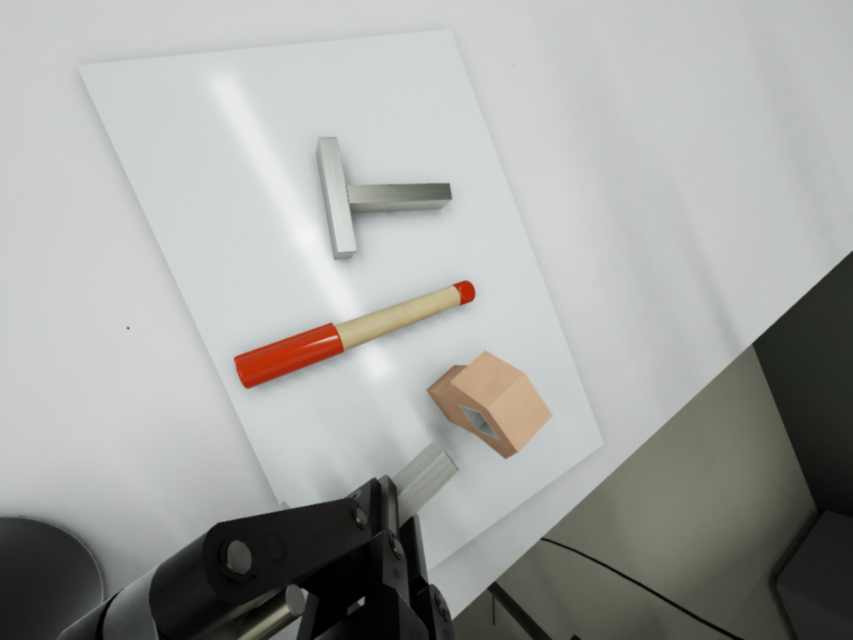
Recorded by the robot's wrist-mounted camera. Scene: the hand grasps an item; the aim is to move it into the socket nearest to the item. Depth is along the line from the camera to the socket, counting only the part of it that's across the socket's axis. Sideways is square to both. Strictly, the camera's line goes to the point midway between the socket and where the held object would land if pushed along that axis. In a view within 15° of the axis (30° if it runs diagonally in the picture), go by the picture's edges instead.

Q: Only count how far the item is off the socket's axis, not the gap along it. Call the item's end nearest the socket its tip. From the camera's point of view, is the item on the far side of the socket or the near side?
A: The near side

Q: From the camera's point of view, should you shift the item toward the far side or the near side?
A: The far side

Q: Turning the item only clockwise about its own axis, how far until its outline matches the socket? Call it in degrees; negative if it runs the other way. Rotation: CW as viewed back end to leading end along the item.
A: 0

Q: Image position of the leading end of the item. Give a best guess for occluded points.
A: [445, 455]

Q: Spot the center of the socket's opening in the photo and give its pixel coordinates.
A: [478, 421]

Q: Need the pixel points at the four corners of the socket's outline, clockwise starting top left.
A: [460, 406], [479, 412], [497, 438], [477, 429]

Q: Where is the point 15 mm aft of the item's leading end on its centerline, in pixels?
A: [419, 480]

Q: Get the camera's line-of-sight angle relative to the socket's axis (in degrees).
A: 75

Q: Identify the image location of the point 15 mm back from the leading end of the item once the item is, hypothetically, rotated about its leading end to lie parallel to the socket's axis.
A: [419, 480]

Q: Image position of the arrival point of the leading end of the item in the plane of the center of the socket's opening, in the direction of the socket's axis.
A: [480, 420]

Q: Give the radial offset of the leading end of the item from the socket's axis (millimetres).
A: 4.7
